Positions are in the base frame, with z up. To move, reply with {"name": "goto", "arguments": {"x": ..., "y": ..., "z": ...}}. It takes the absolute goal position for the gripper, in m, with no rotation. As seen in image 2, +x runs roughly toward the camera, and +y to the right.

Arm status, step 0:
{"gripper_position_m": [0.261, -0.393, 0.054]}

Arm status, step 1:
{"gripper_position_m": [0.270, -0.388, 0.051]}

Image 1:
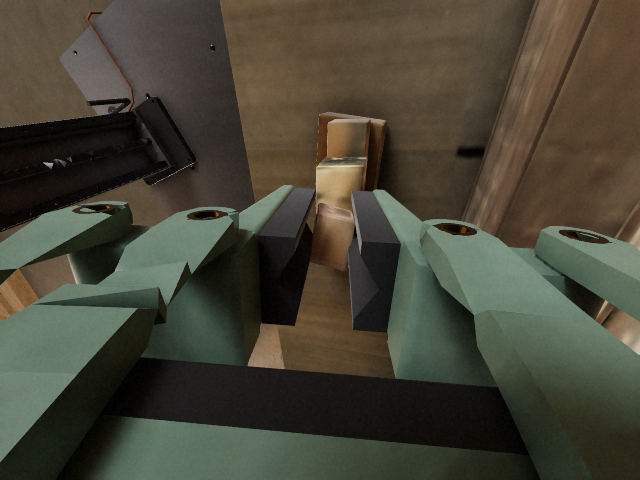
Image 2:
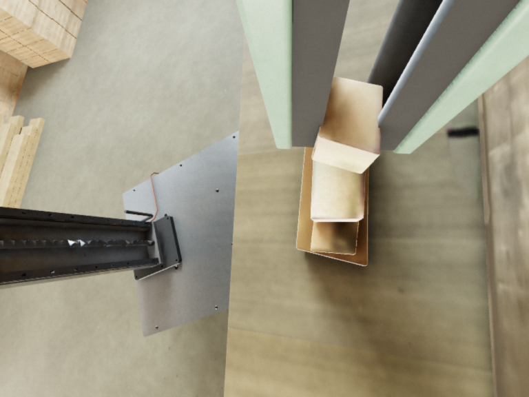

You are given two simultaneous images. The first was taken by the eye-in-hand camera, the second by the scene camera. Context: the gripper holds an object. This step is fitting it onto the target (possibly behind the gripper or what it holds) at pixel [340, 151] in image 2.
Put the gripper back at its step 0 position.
{"name": "goto", "arguments": {"x": 0.261, "y": -0.393, "z": 0.054}}

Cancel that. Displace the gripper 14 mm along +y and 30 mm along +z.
{"name": "goto", "arguments": {"x": 0.270, "y": -0.374, "z": 0.081}}

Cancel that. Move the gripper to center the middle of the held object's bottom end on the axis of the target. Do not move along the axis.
{"name": "goto", "arguments": {"x": 0.270, "y": -0.388, "z": 0.051}}
